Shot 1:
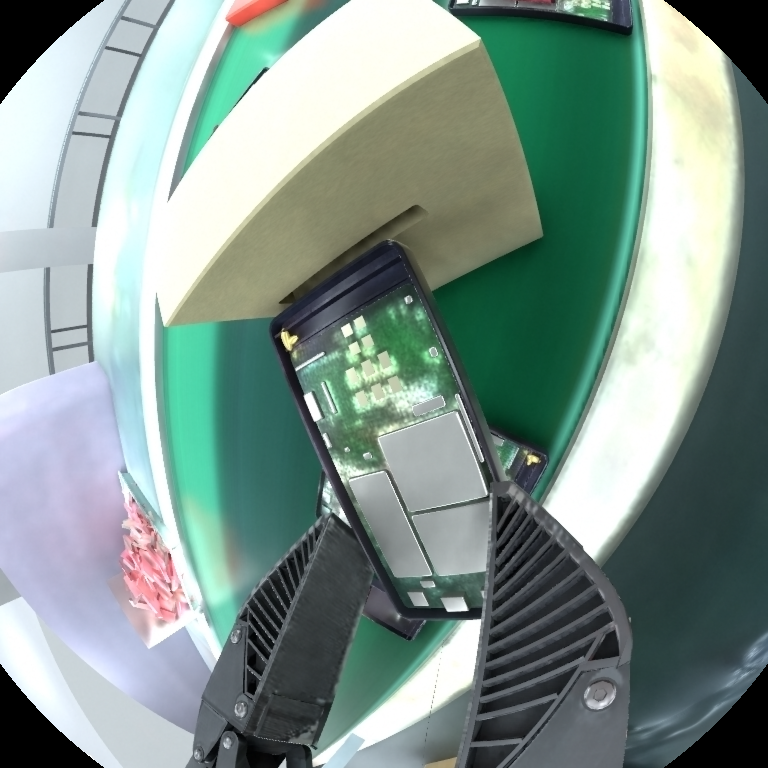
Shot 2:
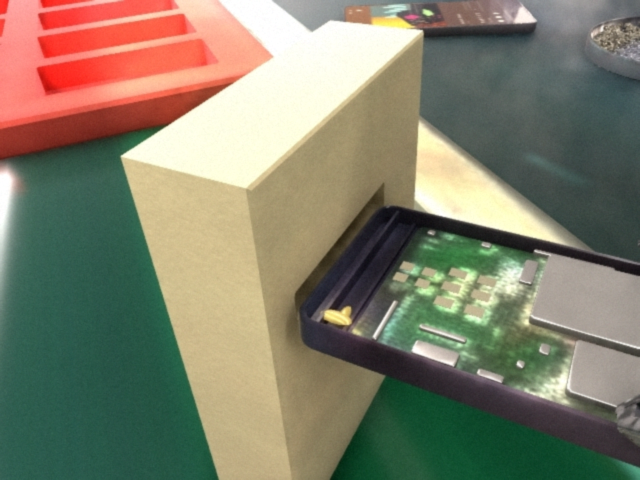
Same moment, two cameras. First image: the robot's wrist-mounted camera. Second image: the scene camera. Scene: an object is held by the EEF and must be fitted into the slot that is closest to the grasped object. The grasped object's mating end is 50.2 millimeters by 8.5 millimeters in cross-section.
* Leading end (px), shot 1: [328, 283]
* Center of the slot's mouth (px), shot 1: [346, 260]
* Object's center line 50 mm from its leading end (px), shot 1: [399, 450]
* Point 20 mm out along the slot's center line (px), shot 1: [374, 325]
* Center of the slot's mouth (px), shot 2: [345, 245]
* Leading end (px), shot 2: [342, 265]
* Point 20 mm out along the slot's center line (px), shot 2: [419, 266]
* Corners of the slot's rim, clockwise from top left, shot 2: [384, 181], [384, 208], [297, 323], [294, 294]
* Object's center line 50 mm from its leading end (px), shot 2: [558, 326]
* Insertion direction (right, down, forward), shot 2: [-0.88, -0.25, 0.40]
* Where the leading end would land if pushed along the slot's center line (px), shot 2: [331, 261]
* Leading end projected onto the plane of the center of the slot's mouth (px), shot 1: [324, 274]
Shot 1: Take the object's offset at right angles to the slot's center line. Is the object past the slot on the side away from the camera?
Yes
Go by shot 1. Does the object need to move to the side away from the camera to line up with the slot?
No
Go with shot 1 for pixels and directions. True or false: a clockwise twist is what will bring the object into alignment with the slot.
False
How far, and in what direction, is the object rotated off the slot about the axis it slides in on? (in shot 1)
2 degrees clockwise
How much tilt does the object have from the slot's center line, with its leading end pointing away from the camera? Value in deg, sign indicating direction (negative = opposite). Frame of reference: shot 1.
0
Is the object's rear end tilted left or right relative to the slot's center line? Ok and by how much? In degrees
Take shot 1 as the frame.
Right, 1°
